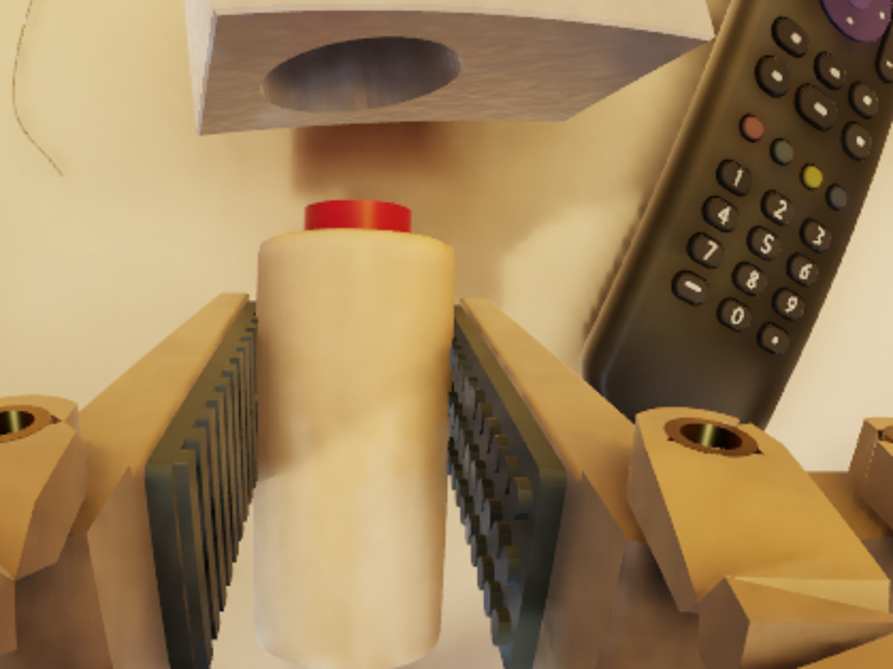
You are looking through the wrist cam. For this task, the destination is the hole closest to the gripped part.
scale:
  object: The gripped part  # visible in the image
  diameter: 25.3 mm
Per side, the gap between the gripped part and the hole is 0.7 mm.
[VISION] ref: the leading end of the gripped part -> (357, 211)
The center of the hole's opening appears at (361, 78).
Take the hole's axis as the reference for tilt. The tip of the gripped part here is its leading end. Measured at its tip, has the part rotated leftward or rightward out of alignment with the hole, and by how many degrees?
Rightward, 9°
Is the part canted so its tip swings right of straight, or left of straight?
Right
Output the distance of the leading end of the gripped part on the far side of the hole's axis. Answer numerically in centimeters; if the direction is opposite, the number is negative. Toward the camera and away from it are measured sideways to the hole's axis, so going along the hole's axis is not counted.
0.15
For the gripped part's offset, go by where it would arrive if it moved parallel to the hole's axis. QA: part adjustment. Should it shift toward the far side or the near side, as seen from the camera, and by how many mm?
Near side, 1.5 mm
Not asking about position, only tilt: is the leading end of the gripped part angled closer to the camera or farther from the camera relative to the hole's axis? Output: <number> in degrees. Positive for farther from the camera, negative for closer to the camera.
1
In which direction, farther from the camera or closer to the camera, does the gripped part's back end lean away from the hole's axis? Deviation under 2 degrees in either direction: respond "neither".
neither
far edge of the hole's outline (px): (365, 109)
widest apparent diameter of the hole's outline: 205 px
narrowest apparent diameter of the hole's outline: 71 px
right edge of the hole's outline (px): (462, 67)
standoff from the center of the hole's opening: 1.77 cm
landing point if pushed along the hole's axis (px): (340, 85)
